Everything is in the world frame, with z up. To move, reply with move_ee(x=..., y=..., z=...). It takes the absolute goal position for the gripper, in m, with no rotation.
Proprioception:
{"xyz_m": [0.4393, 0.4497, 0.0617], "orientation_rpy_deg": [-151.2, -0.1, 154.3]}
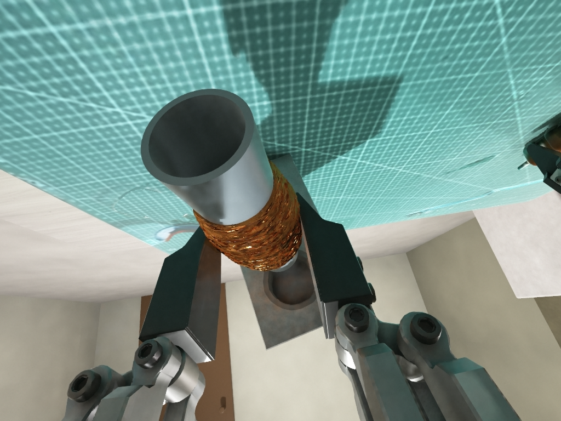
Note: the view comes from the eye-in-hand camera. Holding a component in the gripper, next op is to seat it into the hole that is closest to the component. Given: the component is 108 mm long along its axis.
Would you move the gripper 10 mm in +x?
move_ee(x=0.4493, y=0.4497, z=0.0617)
